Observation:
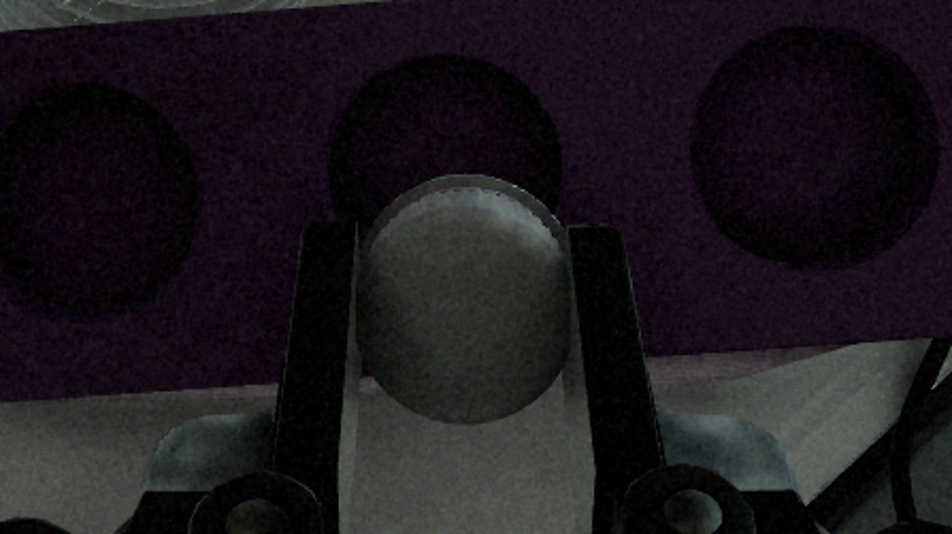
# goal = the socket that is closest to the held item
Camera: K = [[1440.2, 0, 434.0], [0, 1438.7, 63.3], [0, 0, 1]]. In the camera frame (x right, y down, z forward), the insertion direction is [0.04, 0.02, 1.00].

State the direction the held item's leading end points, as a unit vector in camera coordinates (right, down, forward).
[0.04, -0.10, 0.99]
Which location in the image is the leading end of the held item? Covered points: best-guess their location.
x=466, y=282
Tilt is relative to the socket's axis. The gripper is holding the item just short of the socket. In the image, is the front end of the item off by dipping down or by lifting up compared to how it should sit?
up
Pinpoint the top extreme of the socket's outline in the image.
x=442, y=52
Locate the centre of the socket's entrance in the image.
x=442, y=175
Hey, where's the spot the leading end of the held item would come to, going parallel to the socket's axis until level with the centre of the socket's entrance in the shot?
x=468, y=267
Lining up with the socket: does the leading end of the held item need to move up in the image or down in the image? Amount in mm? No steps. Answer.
up, 12.3 mm
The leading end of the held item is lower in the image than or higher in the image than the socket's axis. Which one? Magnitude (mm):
lower, 12.3 mm
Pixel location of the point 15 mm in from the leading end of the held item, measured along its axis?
x=464, y=315
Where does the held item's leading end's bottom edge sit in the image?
x=466, y=390
